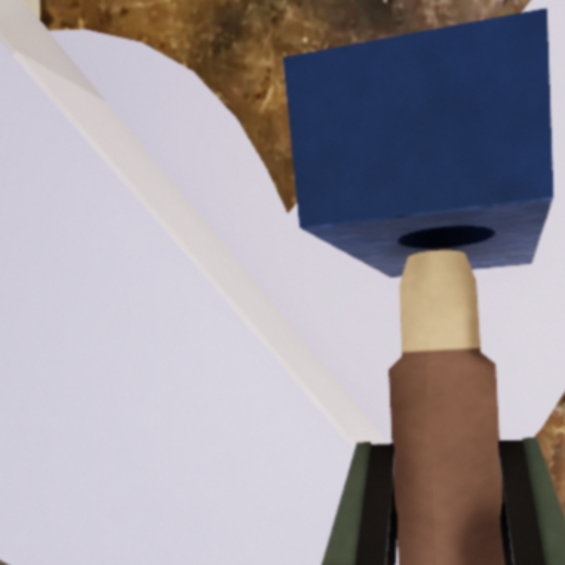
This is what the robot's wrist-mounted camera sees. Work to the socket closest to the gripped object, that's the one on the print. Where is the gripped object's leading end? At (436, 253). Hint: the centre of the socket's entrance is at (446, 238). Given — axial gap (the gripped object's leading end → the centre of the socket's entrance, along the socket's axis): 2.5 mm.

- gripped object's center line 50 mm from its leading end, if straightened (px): (446, 413)
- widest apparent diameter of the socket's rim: 98 px
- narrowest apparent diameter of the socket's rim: 21 px
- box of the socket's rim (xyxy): [397, 225, 495, 248]

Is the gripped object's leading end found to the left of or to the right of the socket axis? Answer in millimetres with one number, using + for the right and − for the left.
-3.2

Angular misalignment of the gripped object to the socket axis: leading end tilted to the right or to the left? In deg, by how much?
right, 1°

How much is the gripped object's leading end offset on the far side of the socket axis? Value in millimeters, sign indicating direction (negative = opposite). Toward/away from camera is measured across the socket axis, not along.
8.6
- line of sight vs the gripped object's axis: 79°
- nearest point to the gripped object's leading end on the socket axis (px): (446, 247)

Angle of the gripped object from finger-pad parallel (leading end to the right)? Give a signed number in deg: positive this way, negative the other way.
-1
